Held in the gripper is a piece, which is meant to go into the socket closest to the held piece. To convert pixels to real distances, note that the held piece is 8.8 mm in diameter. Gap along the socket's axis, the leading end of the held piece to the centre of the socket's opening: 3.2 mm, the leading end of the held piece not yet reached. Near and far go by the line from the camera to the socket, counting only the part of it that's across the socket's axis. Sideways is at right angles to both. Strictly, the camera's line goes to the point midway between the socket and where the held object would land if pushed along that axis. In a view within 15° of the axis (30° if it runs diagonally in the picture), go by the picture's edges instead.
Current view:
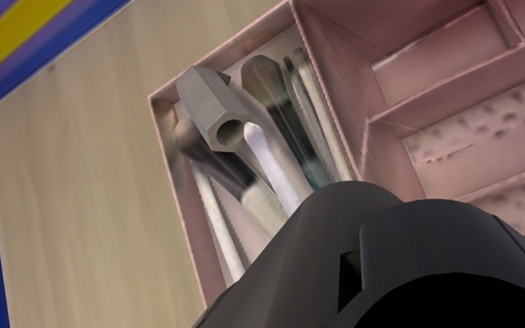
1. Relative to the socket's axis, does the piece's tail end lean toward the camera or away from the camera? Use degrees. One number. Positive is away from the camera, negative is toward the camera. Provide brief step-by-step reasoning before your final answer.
If it were straight, the piece would be seen about 41° from end-on
It's seen about 33° from end-on
Its tail end leans 41 - 33 = 8° toward the camera, so its leading end points away from the camera
Final answer: -8
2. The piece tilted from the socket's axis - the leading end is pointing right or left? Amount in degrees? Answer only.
5° right
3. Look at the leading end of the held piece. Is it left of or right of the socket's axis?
right
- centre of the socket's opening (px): (231, 132)
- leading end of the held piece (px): (248, 125)
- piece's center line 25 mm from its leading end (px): (264, 154)
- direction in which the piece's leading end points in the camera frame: [-0.35, -0.56, 0.75]
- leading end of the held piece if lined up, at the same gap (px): (233, 136)
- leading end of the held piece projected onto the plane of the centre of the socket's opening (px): (245, 122)
